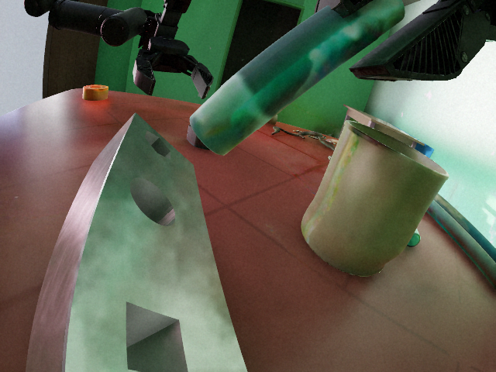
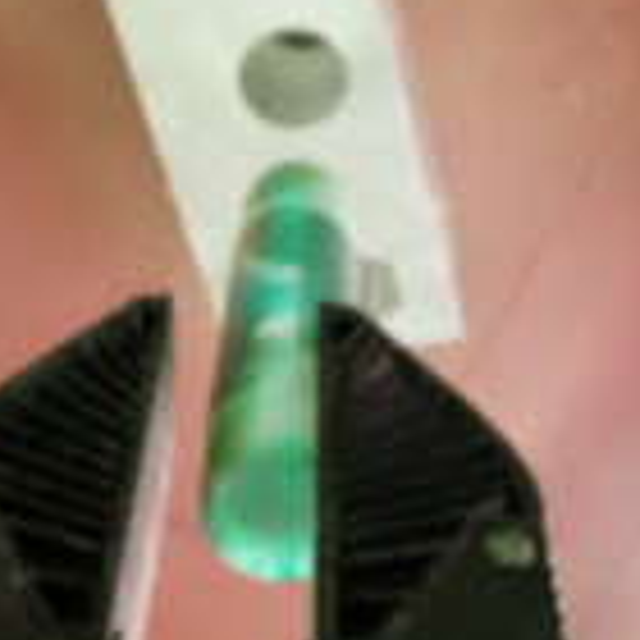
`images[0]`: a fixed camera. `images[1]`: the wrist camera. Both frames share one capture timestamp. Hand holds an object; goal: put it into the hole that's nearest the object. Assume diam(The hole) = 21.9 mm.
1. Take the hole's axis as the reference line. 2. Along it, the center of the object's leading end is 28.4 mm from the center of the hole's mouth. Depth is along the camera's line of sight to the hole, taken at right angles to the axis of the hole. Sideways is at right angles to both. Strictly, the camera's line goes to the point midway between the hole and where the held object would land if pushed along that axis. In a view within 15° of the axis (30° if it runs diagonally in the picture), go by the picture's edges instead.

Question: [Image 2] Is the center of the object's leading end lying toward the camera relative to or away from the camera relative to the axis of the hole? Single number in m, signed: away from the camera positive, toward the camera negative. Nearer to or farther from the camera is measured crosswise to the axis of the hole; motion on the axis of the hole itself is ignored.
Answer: 0.0126
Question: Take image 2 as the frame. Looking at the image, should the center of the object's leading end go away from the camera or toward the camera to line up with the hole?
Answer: toward
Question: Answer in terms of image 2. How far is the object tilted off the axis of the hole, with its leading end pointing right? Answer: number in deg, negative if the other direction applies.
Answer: -1
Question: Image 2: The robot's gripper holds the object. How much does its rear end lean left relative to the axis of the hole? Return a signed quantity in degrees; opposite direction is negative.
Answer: -1
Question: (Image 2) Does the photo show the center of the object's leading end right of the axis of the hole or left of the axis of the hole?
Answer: right
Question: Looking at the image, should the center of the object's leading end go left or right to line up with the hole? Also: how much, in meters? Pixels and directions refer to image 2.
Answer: left, 0.0035 m
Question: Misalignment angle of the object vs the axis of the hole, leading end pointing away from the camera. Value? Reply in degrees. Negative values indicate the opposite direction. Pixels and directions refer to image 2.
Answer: 8
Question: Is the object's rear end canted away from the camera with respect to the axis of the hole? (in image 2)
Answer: no
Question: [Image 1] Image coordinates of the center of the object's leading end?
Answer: [206, 136]
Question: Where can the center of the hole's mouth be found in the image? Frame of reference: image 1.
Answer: [153, 201]
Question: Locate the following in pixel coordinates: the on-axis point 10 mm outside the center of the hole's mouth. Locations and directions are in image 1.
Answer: [171, 183]
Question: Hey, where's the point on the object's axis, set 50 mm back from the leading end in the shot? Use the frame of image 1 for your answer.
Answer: [310, 52]
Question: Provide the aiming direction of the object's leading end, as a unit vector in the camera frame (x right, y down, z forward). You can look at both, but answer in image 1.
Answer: [-0.76, 0.59, 0.28]
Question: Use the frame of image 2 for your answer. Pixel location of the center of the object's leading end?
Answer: [297, 209]
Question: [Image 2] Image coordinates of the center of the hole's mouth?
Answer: [293, 79]
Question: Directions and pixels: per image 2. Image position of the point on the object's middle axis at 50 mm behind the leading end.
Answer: [290, 342]
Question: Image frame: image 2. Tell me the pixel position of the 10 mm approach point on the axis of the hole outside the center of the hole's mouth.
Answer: [290, 101]
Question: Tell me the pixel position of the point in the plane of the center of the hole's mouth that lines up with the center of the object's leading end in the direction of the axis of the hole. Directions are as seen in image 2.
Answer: [304, 137]
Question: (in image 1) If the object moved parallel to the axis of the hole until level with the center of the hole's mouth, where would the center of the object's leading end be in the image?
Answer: [156, 183]
